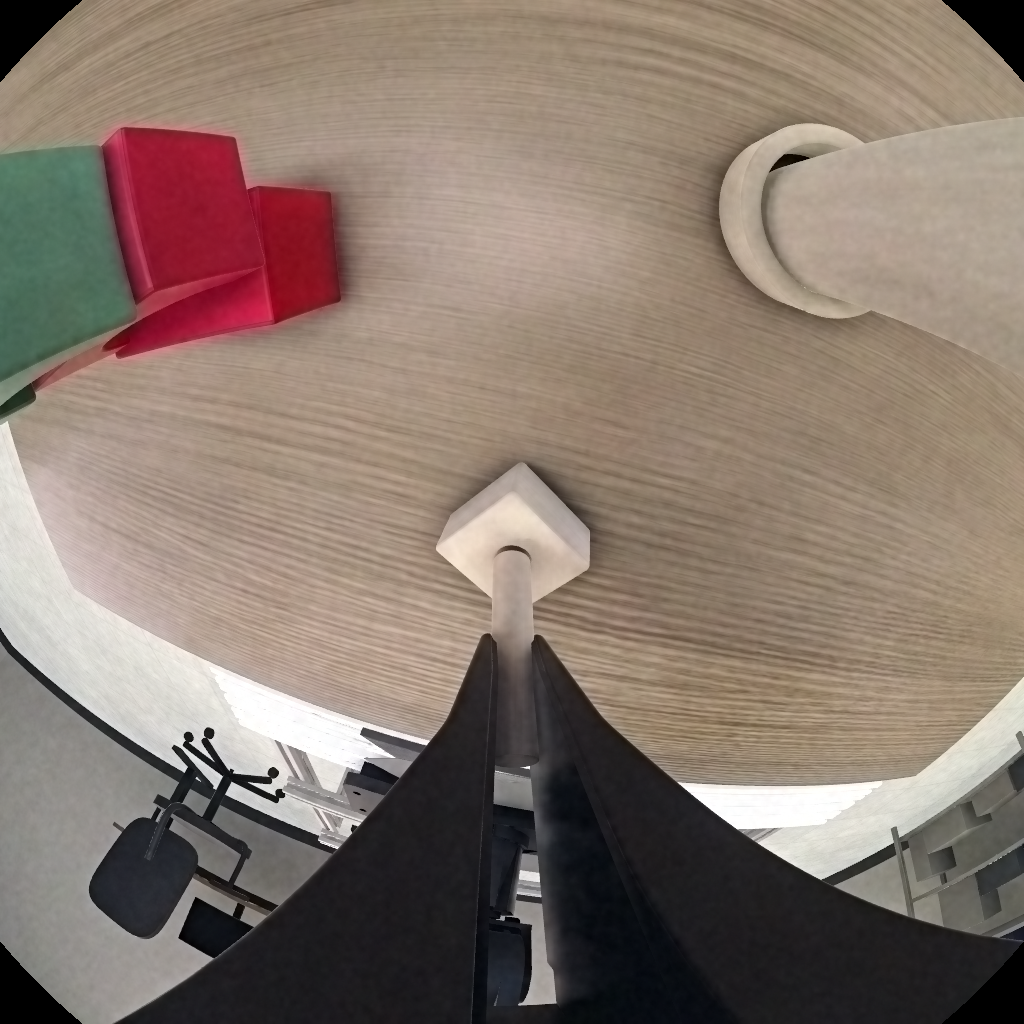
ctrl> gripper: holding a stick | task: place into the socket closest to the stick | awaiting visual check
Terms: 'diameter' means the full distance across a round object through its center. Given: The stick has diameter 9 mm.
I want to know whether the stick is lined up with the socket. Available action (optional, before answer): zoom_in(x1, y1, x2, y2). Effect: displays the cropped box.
zoom_in(390, 420, 630, 660)
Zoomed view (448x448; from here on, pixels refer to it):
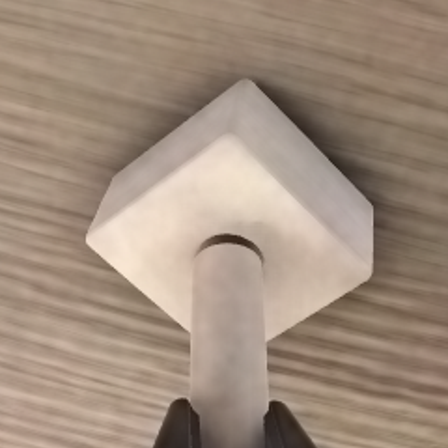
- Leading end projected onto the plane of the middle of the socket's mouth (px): (233,239)
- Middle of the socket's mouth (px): (229,264)
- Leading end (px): (226,265)
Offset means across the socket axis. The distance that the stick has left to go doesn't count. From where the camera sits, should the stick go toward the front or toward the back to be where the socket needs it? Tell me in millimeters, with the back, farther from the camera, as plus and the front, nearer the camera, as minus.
+4.4 mm
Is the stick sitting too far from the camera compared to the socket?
No
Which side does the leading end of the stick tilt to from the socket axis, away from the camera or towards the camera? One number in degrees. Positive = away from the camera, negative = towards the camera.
-8.4
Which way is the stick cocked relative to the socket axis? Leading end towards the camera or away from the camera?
Towards
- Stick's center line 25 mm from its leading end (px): (229,434)
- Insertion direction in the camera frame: [0.15, -0.54, 0.83]
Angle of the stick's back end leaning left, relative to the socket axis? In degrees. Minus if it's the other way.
-10.7
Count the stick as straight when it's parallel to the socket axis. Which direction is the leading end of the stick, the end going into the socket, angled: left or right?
left
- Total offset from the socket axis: 4.4 mm
